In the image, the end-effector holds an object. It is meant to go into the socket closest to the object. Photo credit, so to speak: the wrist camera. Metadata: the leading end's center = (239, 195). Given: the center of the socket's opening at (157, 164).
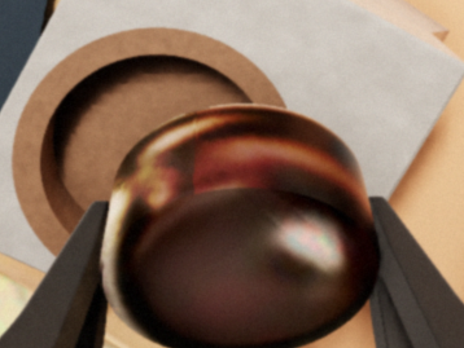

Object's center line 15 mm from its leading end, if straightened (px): (242, 235)

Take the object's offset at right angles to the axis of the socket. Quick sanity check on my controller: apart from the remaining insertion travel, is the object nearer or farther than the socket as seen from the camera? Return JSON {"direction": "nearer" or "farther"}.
{"direction": "nearer"}

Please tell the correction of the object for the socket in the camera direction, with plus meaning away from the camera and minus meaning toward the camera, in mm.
+1.9 mm
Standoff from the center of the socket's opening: 16.3 mm
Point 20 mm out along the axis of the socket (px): (148, 210)
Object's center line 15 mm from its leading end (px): (241, 257)
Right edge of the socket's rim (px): (271, 168)
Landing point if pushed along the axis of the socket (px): (237, 159)
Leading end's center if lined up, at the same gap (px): (150, 200)
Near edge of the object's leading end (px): (250, 101)

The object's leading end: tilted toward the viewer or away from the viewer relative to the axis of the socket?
Toward
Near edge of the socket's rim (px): (162, 54)
